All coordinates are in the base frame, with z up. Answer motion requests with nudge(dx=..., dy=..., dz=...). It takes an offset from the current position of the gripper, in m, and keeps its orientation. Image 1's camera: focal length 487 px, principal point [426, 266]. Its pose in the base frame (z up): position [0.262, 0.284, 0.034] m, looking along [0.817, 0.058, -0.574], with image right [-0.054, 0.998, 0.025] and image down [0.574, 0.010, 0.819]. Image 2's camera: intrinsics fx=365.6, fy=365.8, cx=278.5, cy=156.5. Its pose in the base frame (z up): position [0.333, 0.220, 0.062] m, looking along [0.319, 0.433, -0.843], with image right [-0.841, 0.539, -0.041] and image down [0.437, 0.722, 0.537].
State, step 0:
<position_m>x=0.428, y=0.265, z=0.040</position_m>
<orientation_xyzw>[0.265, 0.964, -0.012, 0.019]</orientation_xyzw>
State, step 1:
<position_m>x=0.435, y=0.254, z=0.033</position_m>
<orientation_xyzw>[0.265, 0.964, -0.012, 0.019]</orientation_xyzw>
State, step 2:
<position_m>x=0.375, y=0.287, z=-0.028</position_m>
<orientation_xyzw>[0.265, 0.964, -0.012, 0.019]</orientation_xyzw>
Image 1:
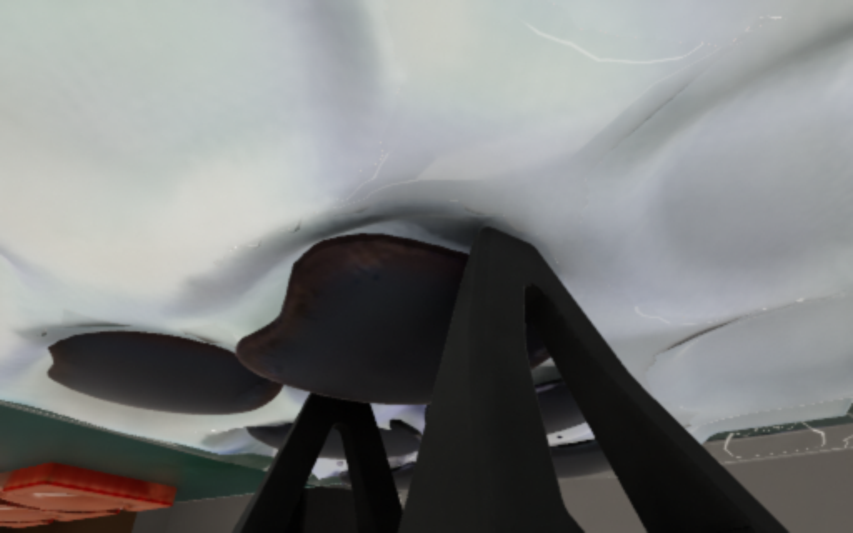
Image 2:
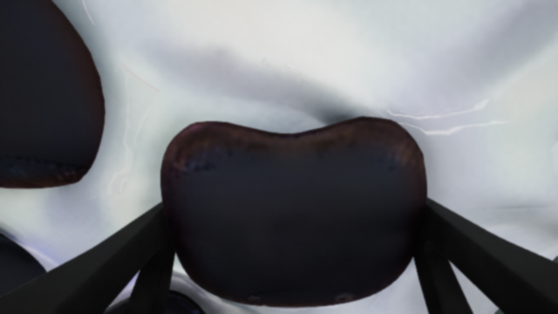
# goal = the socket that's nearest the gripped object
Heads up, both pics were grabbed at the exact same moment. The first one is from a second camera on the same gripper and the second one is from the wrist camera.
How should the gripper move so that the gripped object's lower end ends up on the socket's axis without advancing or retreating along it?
nudge(dx=0.009, dy=0.004, dz=0.000)
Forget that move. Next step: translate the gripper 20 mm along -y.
nudge(dx=0.000, dy=-0.020, dz=0.000)
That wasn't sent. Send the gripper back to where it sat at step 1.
nudge(dx=0.060, dy=-0.033, dz=0.061)
